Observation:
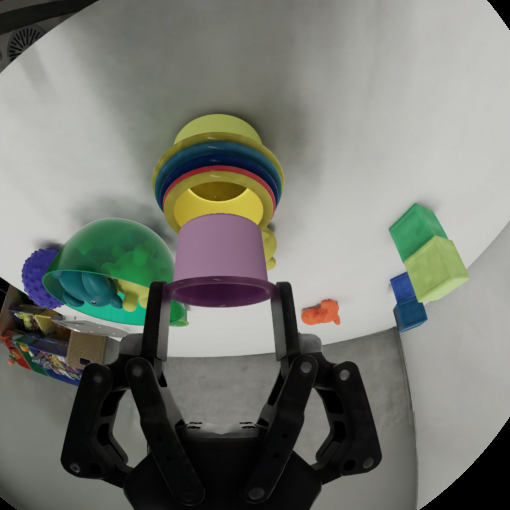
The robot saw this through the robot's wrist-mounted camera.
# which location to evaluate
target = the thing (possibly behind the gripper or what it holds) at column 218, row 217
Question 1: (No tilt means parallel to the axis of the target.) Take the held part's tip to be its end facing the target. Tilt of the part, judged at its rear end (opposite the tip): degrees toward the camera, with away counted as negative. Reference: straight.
-8°
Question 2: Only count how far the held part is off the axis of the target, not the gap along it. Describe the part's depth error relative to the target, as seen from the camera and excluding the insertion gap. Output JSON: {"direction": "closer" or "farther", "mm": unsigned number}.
{"direction": "farther", "mm": 4.3}
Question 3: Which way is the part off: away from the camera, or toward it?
away
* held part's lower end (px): [220, 233]
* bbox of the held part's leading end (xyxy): [180, 211, 259, 249]
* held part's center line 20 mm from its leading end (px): [220, 264]
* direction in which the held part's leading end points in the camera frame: [0.00, -0.86, 0.51]
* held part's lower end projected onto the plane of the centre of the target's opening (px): [220, 221]
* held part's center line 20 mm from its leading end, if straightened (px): [220, 262]
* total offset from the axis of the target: 4.4 mm
